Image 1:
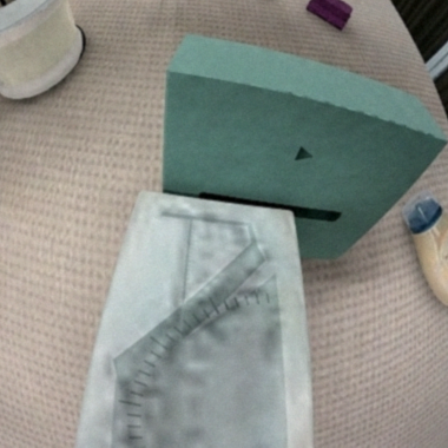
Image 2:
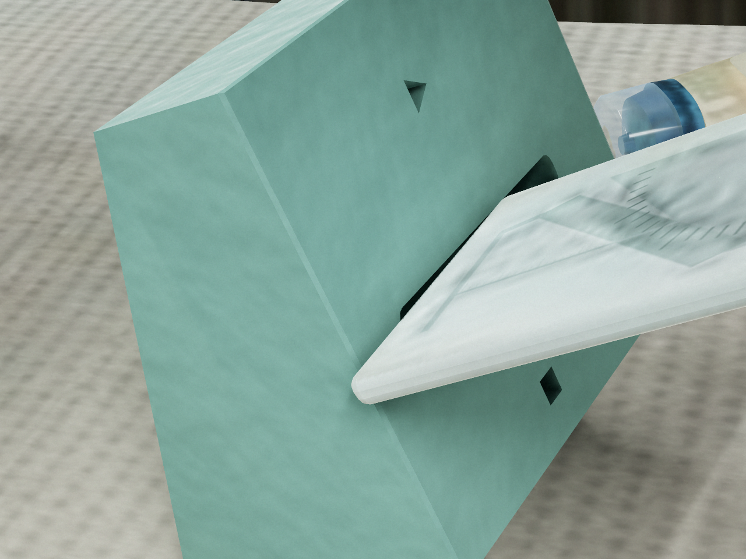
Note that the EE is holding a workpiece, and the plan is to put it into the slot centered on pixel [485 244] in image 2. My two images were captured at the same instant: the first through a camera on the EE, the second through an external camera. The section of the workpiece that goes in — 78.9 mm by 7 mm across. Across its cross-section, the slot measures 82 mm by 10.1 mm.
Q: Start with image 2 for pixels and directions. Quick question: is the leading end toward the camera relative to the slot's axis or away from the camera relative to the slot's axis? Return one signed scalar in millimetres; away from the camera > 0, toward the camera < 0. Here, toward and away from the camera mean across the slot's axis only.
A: -29.8
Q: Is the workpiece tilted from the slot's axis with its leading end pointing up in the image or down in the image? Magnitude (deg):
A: down, 5 deg
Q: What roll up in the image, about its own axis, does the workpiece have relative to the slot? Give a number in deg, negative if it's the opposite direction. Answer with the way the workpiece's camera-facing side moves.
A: -2
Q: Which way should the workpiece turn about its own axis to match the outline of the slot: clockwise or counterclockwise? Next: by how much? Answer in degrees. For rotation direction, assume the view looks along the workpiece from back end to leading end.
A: clockwise, 2 deg
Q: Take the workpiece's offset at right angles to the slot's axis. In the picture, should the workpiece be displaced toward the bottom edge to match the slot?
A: No
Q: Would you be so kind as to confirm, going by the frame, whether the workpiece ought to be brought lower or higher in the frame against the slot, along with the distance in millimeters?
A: Higher, 9.6 mm
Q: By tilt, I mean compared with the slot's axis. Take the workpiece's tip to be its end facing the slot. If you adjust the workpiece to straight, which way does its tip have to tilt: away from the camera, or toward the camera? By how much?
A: Toward the camera, 3 degrees
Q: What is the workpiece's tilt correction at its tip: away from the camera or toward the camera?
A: The tip needs 3° toward the camera.
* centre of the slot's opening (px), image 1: [273, 208]
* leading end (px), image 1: [217, 203]
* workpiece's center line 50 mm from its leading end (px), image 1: [208, 296]
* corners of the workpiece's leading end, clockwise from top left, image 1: [141, 187], [293, 208], [289, 216], [141, 196]
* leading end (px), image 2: [435, 295]
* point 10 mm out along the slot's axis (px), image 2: [520, 237]
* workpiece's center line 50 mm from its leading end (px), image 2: [615, 240]
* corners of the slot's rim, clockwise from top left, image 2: [547, 151], [562, 184], [414, 352], [396, 314]
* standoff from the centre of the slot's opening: 4.4 mm
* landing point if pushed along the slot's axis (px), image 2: [420, 297]
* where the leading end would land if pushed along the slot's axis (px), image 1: [217, 196]
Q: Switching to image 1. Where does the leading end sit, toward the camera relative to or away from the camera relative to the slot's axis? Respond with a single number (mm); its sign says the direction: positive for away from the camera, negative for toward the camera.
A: -10.4
